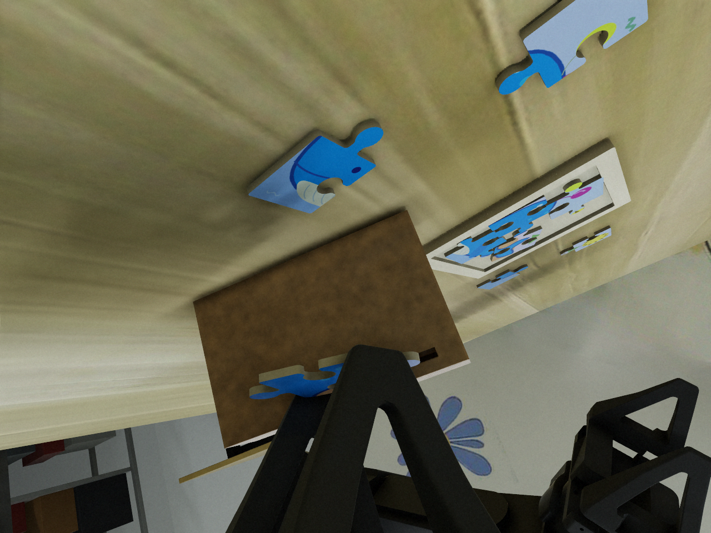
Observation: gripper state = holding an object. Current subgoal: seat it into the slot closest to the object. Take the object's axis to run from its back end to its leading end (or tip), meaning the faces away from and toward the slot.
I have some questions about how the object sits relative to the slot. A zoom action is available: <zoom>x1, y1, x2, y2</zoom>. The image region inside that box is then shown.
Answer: <zoom>220, 230, 470, 480</zoom>
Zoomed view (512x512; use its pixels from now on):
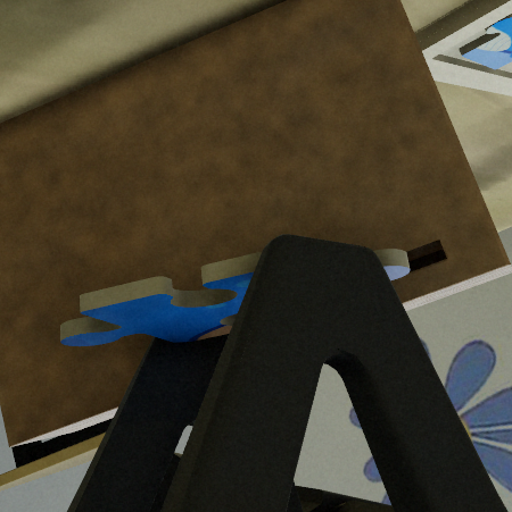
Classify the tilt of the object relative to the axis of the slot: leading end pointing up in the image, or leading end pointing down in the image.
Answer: down
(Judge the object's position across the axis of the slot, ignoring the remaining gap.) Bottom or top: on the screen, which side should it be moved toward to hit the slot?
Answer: top
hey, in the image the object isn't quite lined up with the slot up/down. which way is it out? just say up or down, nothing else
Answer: down
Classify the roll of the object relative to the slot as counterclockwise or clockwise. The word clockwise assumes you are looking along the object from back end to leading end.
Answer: clockwise
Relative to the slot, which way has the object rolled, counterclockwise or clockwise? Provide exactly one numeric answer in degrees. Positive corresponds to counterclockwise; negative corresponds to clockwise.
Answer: -8.2
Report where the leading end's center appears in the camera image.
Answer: (265, 318)
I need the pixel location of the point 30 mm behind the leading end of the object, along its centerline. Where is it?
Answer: (181, 280)
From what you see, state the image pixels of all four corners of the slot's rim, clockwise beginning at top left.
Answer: (175, 338), (439, 239), (447, 258), (180, 357)
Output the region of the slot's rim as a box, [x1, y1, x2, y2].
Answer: [175, 239, 447, 357]
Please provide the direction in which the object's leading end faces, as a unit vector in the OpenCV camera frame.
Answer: [0.35, 0.39, 0.85]
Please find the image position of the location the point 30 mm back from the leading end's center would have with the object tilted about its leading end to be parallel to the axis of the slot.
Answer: (200, 317)
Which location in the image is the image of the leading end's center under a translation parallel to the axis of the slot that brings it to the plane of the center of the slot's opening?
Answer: (310, 318)
